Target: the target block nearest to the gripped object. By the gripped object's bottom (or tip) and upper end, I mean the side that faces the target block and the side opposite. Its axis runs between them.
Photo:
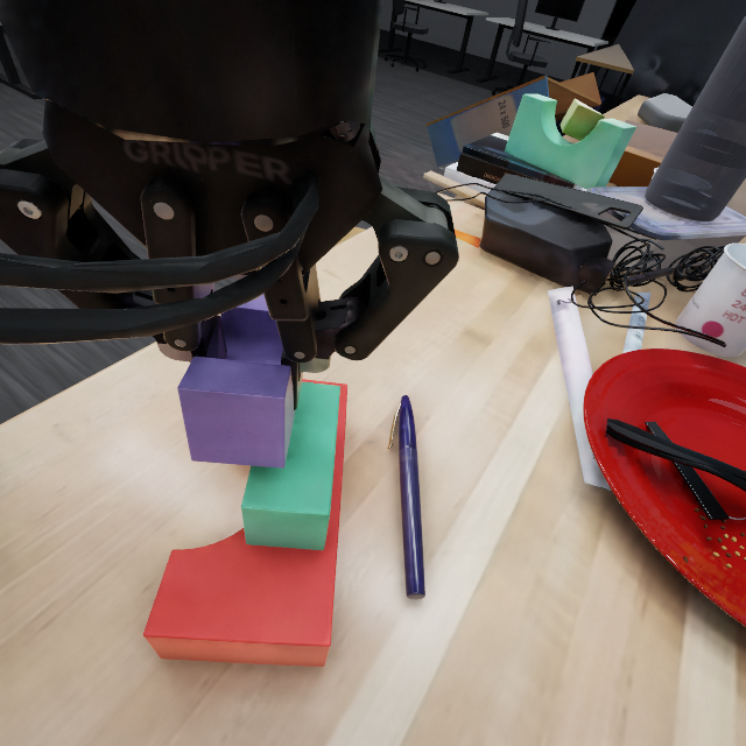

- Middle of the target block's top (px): (297,437)
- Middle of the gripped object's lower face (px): (256,402)
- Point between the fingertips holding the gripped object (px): (256,389)
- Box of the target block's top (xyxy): [239, 377, 341, 514]
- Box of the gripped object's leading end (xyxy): [190, 351, 304, 469]
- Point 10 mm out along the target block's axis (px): (298,424)
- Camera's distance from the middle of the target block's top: 20.8 cm
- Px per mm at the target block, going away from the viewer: 1.7
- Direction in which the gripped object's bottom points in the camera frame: [-0.14, 0.78, 0.61]
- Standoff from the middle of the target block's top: 9.2 mm
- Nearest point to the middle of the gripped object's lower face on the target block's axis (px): (298,425)
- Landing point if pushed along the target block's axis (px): (257,415)

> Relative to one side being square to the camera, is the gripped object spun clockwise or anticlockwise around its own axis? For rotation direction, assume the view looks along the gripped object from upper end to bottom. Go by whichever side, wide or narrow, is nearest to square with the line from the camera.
Clockwise

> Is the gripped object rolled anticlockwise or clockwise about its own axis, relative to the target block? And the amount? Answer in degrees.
0°

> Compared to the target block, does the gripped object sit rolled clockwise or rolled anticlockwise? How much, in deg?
0°

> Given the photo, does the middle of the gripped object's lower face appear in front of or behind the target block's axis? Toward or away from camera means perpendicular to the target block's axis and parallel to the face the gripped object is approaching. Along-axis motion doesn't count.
Behind

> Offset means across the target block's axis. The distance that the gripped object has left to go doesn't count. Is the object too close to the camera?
No.

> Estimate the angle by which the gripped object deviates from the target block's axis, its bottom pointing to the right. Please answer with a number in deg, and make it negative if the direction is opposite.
-1

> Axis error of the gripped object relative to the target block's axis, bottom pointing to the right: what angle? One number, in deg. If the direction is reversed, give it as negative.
-1

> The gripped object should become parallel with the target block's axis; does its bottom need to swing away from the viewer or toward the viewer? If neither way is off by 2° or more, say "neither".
Away

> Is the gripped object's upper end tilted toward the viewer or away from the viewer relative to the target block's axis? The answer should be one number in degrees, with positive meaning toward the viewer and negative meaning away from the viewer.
-6
